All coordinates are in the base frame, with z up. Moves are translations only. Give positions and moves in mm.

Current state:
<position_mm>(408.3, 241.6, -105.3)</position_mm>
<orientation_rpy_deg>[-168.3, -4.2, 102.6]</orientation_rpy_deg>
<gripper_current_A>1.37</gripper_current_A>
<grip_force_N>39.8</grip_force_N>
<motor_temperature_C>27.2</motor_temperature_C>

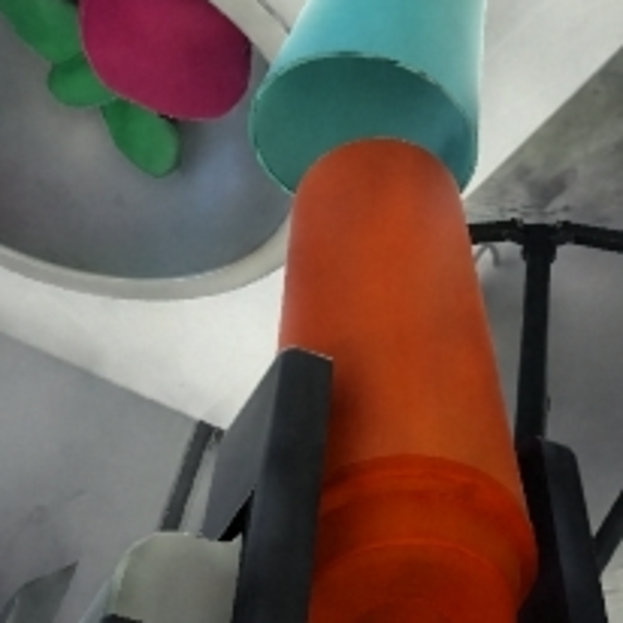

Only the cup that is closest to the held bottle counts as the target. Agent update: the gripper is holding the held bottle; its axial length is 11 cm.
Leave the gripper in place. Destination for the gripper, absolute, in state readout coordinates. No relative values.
(408.3, 241.6, -105.3)
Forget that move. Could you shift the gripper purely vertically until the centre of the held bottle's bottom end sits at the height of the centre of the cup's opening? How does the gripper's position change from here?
(0.0, 0.0, -9.5)
